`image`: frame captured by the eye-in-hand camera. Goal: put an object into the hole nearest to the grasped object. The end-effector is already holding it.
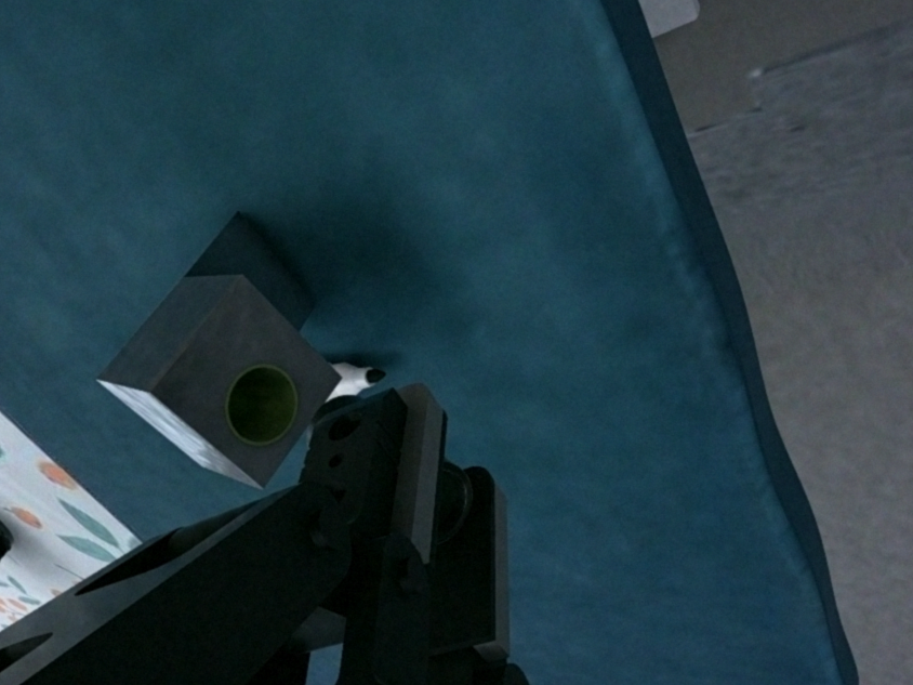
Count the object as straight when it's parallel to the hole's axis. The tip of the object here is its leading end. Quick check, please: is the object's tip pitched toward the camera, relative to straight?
No
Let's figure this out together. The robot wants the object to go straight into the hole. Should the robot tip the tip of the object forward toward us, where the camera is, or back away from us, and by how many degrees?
Forward toward us, 8 degrees.
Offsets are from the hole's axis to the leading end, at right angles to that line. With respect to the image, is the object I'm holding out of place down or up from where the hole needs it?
down
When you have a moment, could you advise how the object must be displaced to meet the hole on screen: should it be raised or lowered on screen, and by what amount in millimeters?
Raised, 2 mm
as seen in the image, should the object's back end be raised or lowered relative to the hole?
it should be raised.
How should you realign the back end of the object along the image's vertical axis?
Tilt it up
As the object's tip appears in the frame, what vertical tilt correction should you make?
Tip tilted down
